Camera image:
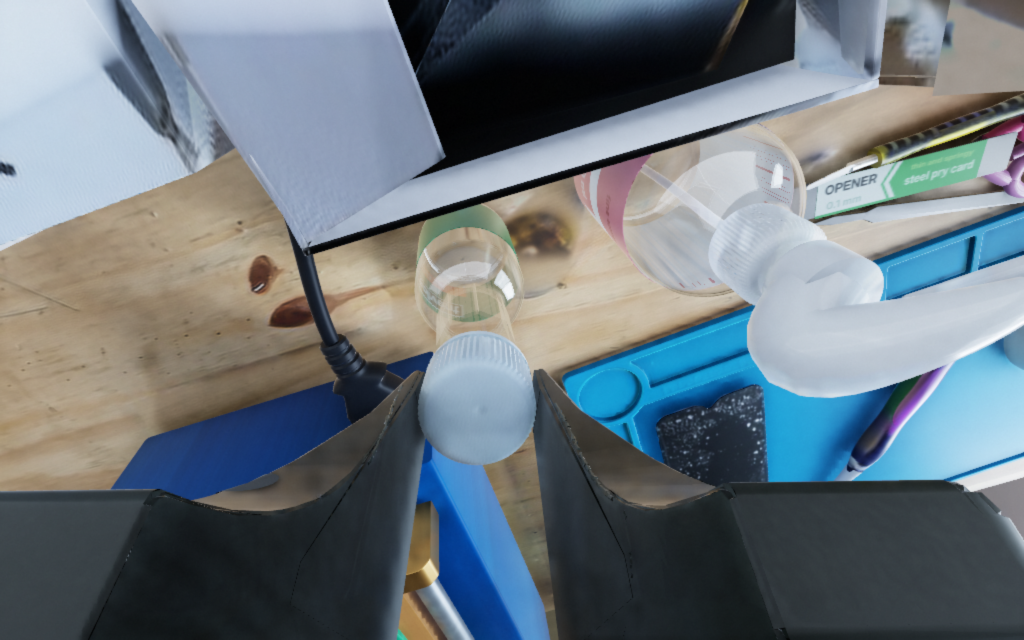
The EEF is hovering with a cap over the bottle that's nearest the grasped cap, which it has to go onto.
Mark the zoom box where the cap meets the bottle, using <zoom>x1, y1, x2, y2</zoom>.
<zoom>350, 290, 560, 500</zoom>
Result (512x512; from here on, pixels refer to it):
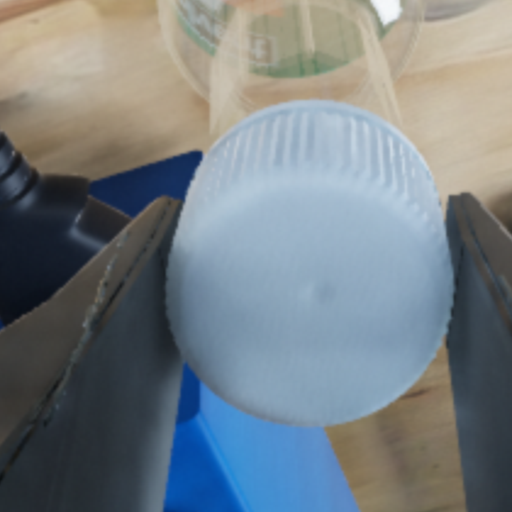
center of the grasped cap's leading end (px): (313, 220)
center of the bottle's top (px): (307, 134)
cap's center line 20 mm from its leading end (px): (310, 291)
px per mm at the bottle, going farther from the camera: 6.1
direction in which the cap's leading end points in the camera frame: [-0.04, -0.27, 0.96]
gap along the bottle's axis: 19 mm
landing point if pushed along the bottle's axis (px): (303, 139)
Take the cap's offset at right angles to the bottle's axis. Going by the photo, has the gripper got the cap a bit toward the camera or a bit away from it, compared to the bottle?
A bit away from the camera, 1 mm.
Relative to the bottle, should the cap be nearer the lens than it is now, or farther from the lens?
Nearer
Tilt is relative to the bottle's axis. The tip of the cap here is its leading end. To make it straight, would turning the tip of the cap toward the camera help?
Yes
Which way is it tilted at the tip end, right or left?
right
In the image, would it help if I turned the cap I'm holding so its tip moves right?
No
